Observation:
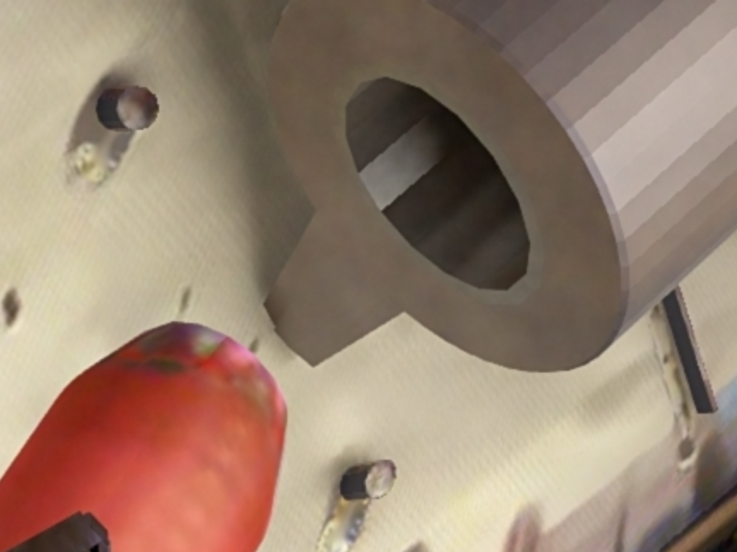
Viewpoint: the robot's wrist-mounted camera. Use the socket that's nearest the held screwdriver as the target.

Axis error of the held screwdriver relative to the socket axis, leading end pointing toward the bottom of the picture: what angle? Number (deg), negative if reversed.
-14
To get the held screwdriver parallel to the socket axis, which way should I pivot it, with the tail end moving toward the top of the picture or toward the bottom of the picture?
Up
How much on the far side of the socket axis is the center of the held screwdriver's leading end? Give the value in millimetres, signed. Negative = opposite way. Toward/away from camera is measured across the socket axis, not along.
-4
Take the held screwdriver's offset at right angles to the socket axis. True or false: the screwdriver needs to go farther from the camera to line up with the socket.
True
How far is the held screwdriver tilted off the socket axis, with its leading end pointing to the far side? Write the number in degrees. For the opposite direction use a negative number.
5
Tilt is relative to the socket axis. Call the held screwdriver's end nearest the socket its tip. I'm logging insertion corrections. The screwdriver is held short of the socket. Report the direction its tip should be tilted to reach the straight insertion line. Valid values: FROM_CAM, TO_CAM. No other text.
TO_CAM
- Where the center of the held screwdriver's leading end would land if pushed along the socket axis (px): (448, 173)
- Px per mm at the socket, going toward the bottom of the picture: 10.0
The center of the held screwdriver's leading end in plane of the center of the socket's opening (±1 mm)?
No
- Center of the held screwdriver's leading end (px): (226, 364)
